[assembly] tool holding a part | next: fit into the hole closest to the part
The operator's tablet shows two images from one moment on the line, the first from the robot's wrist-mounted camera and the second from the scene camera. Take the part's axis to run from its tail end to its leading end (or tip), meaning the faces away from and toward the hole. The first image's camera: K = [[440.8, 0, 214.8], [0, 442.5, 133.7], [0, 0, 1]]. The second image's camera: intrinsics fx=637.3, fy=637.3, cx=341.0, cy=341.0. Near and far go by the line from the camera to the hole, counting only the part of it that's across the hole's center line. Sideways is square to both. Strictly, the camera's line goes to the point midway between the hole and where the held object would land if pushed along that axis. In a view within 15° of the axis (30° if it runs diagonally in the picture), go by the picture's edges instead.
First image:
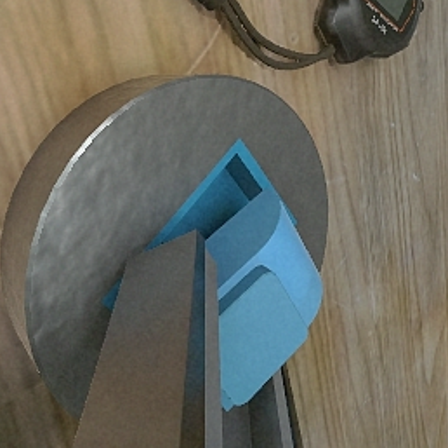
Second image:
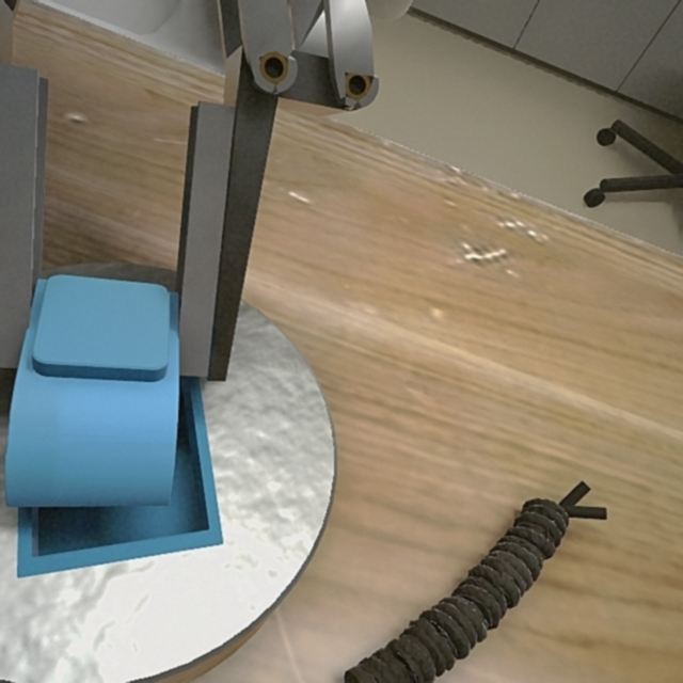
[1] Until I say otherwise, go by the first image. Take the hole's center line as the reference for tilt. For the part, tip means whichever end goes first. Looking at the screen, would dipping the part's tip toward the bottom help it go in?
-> Yes
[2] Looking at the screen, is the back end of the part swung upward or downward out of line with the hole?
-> downward
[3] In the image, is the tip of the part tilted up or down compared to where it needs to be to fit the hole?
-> up
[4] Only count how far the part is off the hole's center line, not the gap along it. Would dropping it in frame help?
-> No
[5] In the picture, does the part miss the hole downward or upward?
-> It misses downward in the picture.
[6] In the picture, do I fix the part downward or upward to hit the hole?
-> Fix it upward in the picture.
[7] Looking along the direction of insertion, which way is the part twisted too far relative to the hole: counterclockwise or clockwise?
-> clockwise
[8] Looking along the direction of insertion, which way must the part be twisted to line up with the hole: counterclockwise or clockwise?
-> counterclockwise
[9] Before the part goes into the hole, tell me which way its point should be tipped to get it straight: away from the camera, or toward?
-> Toward
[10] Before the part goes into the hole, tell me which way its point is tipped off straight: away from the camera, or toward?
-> Away
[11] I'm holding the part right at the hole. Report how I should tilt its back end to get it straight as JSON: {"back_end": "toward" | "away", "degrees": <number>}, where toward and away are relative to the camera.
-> {"back_end": "away", "degrees": 5.4}
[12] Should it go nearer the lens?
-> Yes
